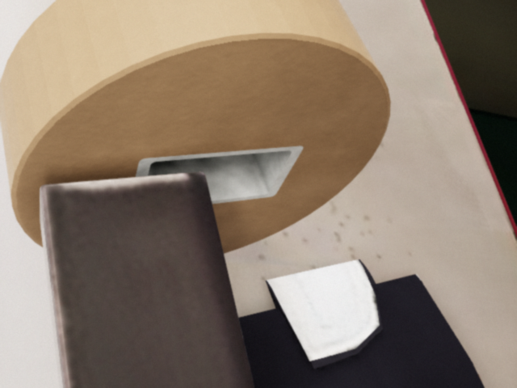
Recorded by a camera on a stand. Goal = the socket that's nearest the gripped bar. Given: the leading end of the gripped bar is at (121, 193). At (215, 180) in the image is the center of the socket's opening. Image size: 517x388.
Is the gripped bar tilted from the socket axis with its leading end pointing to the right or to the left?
right

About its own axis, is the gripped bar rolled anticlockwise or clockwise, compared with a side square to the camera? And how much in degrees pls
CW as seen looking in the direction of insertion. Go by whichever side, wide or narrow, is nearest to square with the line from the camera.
10° clockwise

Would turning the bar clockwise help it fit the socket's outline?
Yes.

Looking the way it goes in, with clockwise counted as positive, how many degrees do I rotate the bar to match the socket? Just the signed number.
+2

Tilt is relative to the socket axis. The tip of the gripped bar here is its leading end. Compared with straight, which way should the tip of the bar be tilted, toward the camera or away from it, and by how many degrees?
Away from the camera, 9°

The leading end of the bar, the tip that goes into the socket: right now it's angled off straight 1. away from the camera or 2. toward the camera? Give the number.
2

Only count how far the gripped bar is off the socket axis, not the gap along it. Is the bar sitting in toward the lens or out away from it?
in

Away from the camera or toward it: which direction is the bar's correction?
Away from the camera.

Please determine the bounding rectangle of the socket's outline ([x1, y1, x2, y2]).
[138, 150, 292, 209]

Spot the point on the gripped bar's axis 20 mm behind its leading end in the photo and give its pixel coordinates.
(134, 265)

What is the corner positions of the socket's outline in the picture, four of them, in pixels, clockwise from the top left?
(151, 162), (292, 150), (267, 194), (138, 209)

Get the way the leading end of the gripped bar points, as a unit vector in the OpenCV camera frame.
[-0.24, -0.91, 0.34]

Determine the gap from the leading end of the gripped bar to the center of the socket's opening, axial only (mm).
2.9

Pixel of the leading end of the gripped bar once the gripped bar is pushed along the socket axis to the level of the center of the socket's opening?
(119, 184)

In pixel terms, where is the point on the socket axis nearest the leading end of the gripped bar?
(218, 188)
